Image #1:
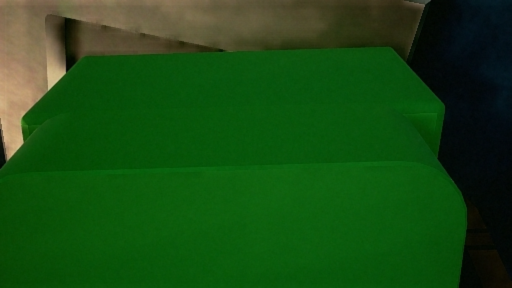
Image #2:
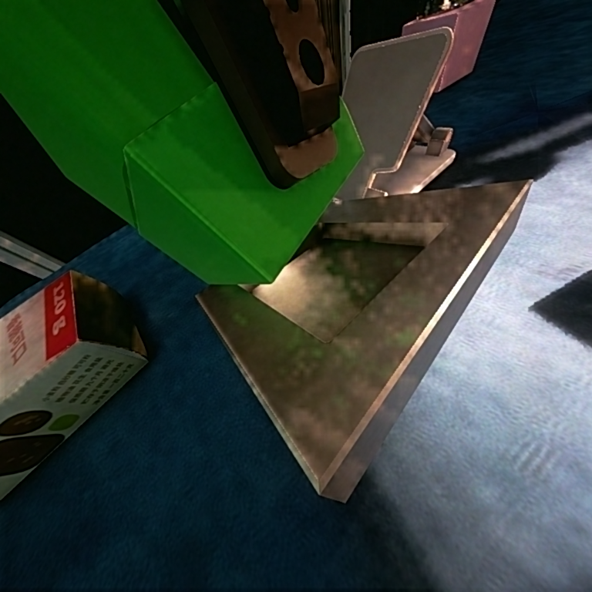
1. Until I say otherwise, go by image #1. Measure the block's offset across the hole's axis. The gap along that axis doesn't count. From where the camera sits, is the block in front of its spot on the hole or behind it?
in front
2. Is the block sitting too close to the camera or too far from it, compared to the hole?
Too close
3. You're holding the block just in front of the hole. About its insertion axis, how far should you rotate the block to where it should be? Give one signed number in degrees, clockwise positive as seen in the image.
+10°
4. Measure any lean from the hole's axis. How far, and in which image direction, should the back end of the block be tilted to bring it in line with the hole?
5° to the left
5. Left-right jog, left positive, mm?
17 mm
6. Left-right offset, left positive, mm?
-17 mm
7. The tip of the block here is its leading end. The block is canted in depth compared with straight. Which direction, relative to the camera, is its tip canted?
Away from the camera
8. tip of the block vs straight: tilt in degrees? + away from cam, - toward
+16°
